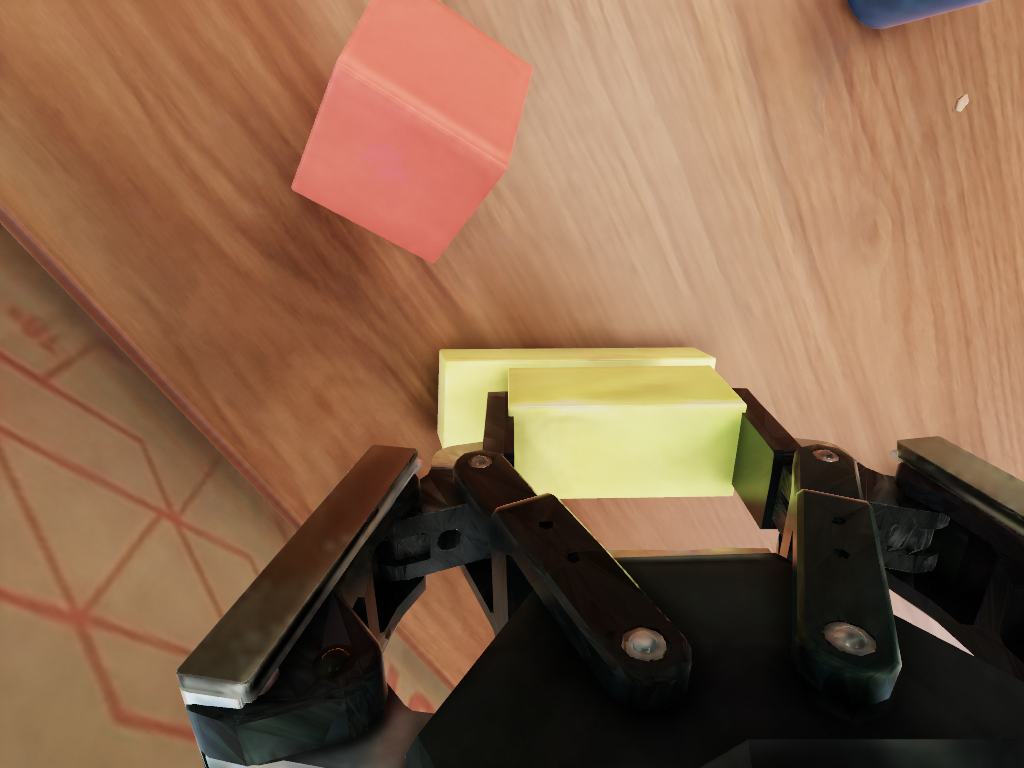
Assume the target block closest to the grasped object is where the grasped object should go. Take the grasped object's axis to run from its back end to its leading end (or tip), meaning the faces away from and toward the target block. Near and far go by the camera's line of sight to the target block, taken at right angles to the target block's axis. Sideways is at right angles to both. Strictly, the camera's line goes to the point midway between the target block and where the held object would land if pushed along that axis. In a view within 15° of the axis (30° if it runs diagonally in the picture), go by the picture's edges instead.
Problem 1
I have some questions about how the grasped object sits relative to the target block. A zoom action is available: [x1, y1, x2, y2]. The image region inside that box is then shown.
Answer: [270, 130, 870, 730]
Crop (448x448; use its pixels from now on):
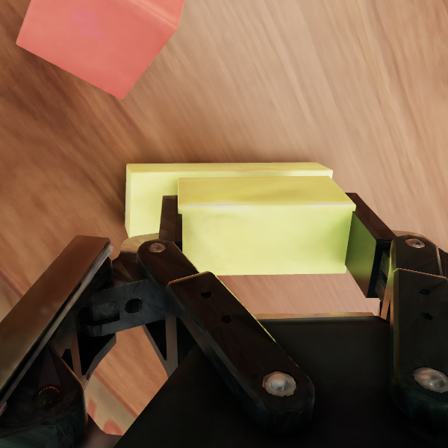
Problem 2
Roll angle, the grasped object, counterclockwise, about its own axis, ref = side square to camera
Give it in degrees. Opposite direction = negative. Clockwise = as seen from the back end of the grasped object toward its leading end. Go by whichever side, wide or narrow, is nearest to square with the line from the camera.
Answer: -20
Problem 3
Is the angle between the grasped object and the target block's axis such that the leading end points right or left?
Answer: Right
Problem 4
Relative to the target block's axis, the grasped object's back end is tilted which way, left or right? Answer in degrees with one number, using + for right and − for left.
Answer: -12
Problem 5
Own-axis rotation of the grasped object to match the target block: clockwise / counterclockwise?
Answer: Clockwise
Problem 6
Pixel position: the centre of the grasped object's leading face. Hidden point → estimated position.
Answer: (251, 207)
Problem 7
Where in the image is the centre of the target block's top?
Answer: (235, 204)
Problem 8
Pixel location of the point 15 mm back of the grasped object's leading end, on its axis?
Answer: (257, 224)
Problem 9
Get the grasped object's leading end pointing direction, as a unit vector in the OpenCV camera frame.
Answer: [0.00, -0.39, 0.92]
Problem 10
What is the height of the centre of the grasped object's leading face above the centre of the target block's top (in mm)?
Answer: 9
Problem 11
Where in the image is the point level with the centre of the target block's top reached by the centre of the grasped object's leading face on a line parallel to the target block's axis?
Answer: (243, 199)
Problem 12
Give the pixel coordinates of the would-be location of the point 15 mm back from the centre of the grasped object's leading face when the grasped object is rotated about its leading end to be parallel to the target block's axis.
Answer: (267, 222)
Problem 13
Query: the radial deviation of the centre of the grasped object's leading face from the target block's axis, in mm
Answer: 4
